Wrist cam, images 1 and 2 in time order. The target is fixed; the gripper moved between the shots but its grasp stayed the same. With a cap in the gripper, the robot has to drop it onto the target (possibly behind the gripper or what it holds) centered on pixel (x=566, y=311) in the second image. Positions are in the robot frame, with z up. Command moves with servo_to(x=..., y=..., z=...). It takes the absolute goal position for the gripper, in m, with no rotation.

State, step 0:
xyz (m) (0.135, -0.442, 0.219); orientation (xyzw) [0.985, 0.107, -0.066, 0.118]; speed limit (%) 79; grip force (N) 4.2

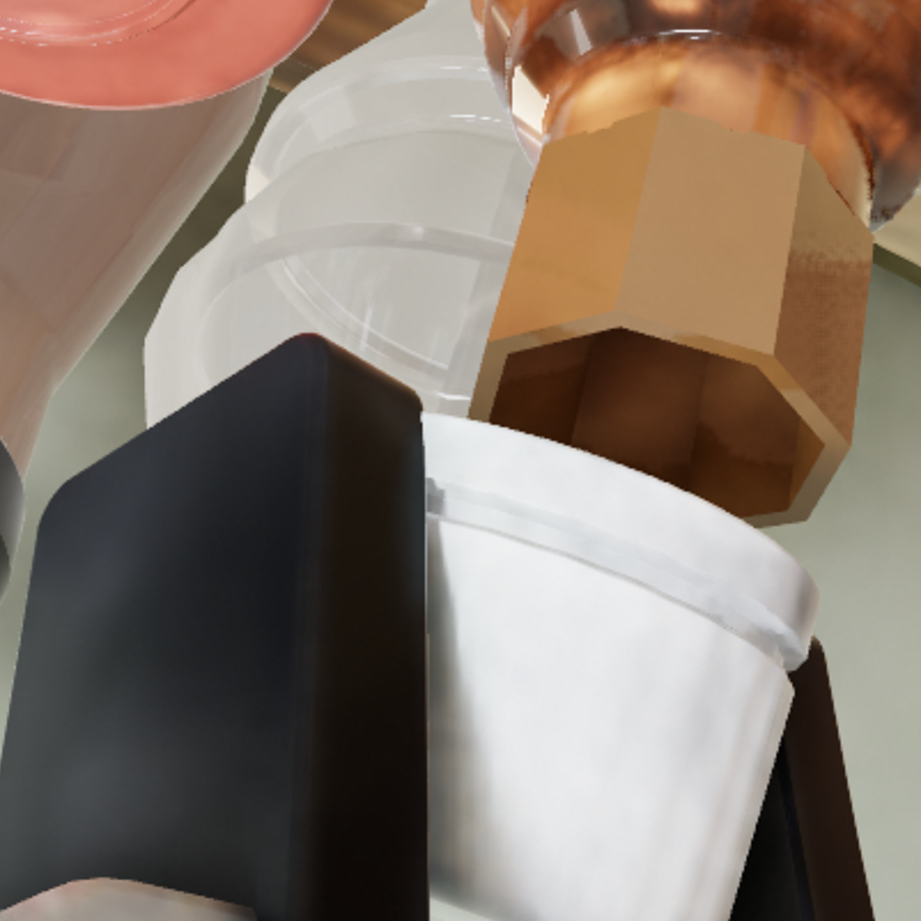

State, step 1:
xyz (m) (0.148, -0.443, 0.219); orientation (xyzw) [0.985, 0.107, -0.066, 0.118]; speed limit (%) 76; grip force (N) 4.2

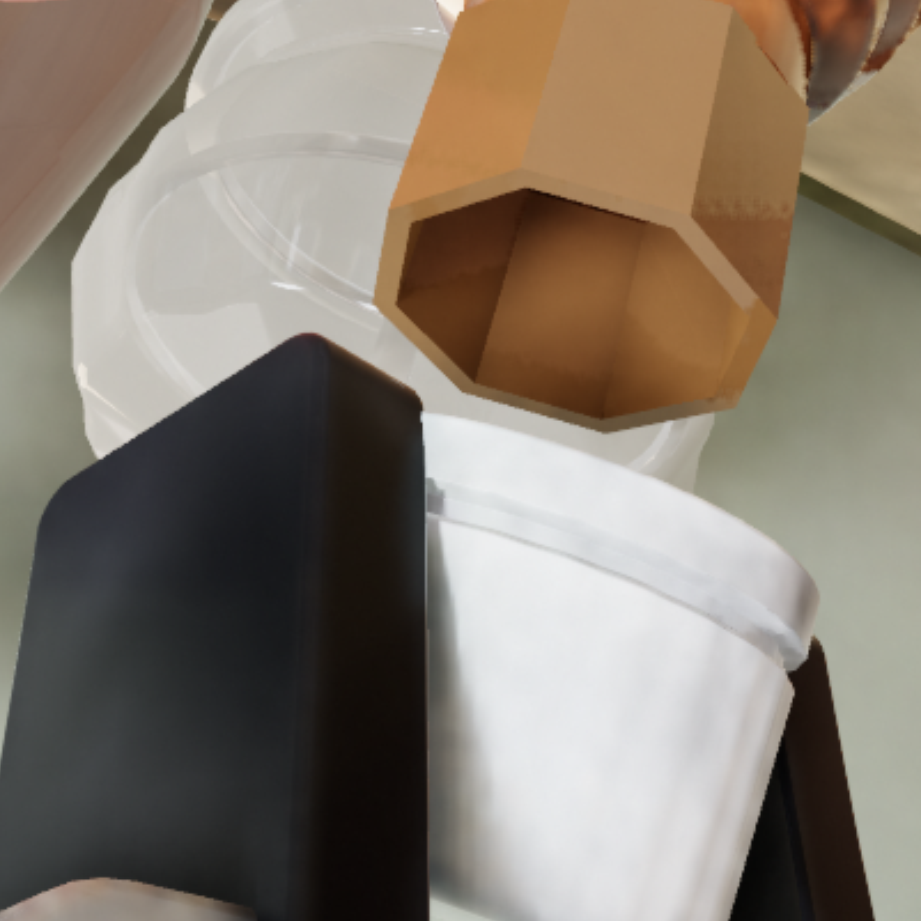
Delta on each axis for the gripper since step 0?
(0.013, -0.001, 0.000)
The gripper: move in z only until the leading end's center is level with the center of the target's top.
servo_to(x=0.148, y=-0.443, z=0.207)
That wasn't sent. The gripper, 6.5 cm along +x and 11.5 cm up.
servo_to(x=0.213, y=-0.443, z=0.334)
